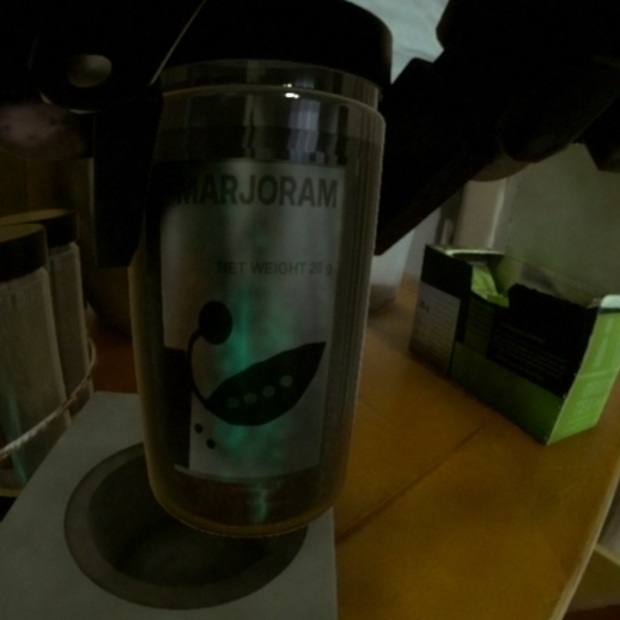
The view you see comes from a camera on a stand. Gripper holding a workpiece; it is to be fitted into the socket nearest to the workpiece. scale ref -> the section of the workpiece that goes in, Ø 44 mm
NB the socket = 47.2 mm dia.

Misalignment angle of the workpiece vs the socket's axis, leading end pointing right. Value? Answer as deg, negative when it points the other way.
1.4
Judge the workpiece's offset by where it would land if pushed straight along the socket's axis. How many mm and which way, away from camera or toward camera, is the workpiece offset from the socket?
0.7 mm away from the camera.
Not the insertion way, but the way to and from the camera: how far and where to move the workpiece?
0.7 mm closer to the camera
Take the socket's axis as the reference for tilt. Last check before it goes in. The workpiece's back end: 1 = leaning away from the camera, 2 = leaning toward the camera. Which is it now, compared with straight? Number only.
1
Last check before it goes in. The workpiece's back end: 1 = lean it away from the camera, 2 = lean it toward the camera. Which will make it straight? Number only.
2
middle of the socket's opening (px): [184, 505]
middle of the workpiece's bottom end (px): [247, 475]
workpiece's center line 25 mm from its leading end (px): [247, 372]
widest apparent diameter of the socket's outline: 198 px
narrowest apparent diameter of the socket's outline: 139 px
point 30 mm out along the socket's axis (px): [177, 393]
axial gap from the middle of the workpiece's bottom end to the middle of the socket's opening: 8.4 mm
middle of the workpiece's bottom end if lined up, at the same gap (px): [182, 478]
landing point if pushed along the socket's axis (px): [246, 502]
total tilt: 4.1°
